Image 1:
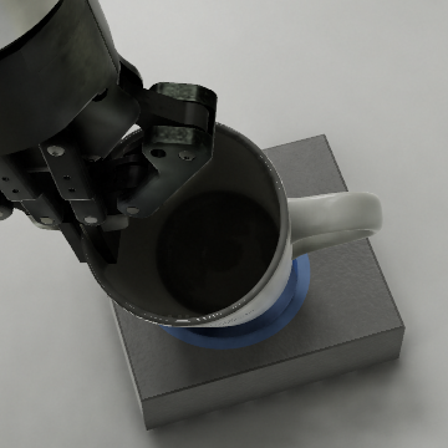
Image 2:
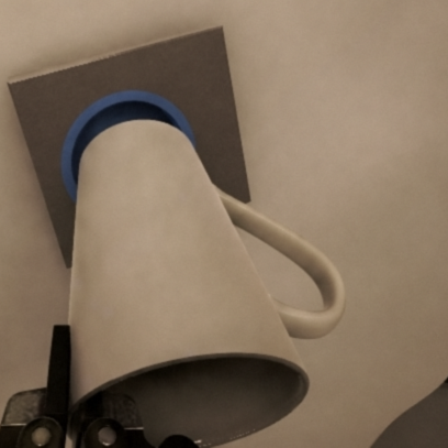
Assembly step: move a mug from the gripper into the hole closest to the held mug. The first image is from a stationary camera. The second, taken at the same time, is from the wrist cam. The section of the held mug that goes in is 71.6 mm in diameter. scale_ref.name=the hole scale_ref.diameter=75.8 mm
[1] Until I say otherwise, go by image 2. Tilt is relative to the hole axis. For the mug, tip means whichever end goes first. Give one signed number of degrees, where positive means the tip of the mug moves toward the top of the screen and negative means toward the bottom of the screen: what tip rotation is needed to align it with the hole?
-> -23.7
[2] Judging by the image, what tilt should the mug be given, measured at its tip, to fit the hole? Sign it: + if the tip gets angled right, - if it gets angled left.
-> -7.2°
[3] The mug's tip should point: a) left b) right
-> a
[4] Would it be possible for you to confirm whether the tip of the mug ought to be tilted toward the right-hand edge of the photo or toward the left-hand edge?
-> It ought to be tilted toward the left-hand edge.
